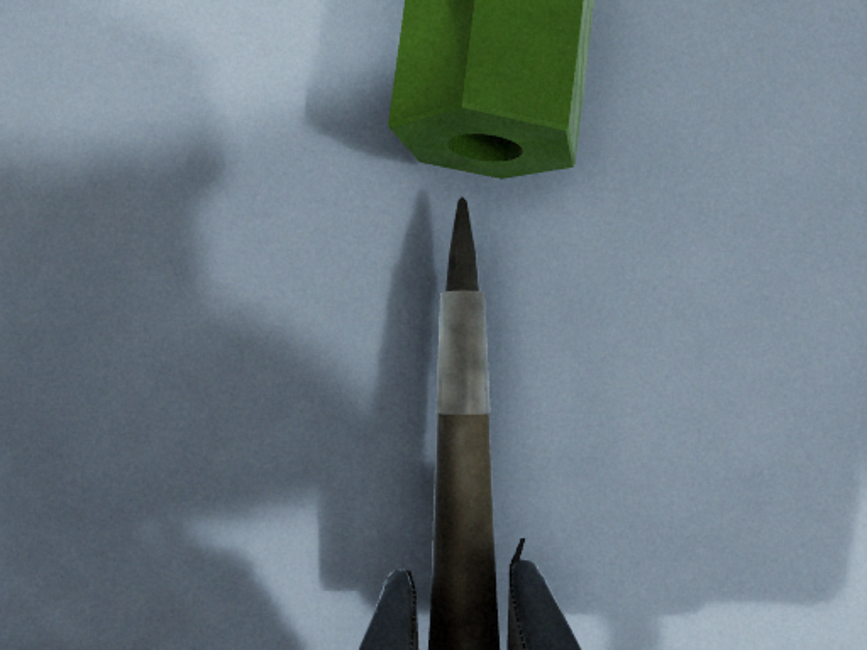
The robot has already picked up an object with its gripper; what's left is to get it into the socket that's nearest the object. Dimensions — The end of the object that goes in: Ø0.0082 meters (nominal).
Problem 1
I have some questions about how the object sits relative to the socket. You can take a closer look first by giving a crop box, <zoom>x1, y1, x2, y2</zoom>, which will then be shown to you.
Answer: <zoom>320, 110, 620, 410</zoom>
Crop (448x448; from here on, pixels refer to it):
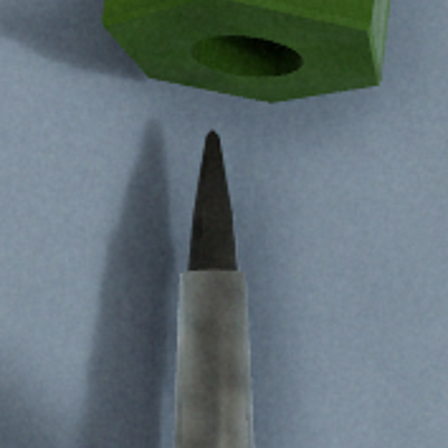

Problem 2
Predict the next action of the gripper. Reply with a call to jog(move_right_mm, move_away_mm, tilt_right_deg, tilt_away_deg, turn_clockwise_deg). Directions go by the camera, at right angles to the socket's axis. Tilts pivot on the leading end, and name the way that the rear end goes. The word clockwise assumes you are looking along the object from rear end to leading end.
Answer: jog(2.5, -20.3, -7, 1, 0)

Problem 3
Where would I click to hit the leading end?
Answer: (212, 127)

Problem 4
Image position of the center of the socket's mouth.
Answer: (245, 57)

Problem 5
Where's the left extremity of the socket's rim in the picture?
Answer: (189, 50)

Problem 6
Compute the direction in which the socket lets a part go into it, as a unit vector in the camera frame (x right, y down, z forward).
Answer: [0.13, -0.99, 0.06]

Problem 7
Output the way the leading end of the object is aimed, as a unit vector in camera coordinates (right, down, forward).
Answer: [0.00, -1.00, 0.08]

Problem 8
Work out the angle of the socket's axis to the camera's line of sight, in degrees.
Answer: 70.5

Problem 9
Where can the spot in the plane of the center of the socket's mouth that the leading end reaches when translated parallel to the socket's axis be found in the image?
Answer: (213, 115)
